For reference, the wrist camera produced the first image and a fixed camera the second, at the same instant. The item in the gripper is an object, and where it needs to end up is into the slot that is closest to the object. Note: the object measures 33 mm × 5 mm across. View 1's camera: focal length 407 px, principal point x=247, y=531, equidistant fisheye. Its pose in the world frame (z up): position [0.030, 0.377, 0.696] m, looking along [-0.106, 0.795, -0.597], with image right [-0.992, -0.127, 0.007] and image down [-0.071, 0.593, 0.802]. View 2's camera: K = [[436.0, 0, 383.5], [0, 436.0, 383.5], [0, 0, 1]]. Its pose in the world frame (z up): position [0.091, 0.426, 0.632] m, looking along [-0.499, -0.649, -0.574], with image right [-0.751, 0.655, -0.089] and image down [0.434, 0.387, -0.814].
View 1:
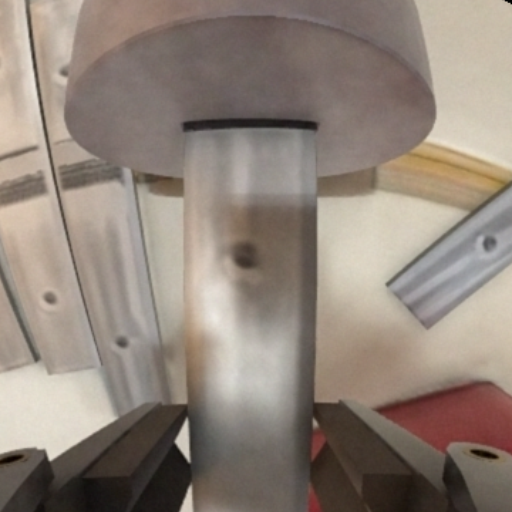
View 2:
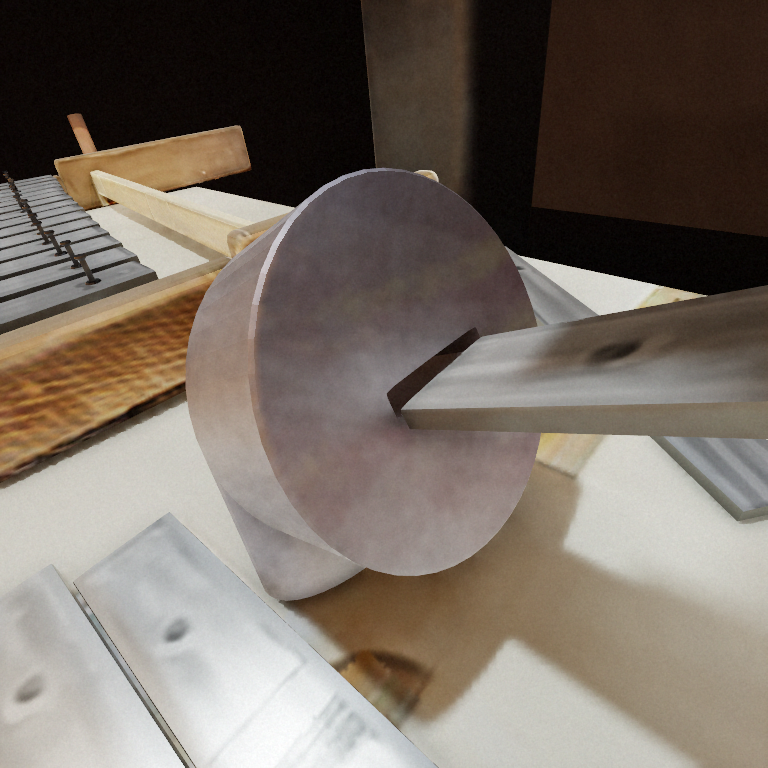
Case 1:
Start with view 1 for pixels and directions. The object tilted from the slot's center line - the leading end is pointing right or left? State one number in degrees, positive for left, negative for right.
-1
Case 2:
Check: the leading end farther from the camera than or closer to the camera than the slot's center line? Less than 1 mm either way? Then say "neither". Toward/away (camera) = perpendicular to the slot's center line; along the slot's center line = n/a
Farther
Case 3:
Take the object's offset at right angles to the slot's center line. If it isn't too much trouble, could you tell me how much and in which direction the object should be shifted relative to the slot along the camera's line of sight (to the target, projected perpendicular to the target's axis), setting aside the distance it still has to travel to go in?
2.7 mm toward the camera
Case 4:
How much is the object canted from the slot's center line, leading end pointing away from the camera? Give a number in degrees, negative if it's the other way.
0
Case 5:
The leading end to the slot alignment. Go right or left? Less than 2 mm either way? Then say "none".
none
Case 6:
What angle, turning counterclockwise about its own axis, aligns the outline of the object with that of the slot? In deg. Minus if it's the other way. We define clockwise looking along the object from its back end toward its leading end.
-3
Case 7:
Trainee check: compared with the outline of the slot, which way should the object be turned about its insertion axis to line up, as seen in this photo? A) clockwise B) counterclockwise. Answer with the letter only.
A
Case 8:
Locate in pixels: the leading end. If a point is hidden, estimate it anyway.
x=250, y=132
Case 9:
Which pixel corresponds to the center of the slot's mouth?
x=250, y=123
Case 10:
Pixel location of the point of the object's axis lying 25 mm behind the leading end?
x=250, y=212
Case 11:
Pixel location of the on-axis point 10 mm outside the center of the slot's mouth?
x=250, y=154
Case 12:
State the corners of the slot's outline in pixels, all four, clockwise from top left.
x=179, y=121, x=321, y=121, x=317, y=132, x=183, y=132
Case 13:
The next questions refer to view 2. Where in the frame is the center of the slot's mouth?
x=440, y=367
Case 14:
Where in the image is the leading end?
x=448, y=377
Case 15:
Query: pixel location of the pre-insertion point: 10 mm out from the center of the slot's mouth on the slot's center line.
x=474, y=363
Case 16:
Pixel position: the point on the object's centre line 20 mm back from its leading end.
x=525, y=370
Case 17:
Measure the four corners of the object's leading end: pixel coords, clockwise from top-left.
x=399, y=409, x=481, y=334, x=489, y=352, x=409, y=429
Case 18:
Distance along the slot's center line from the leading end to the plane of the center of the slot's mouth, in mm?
1.4 mm
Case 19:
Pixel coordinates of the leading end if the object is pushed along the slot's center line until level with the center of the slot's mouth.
x=444, y=378
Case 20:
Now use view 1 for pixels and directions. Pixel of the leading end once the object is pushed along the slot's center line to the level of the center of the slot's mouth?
x=250, y=128
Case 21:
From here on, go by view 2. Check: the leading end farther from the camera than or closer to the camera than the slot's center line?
Farther
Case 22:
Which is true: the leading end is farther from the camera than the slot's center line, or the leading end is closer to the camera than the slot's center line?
Farther
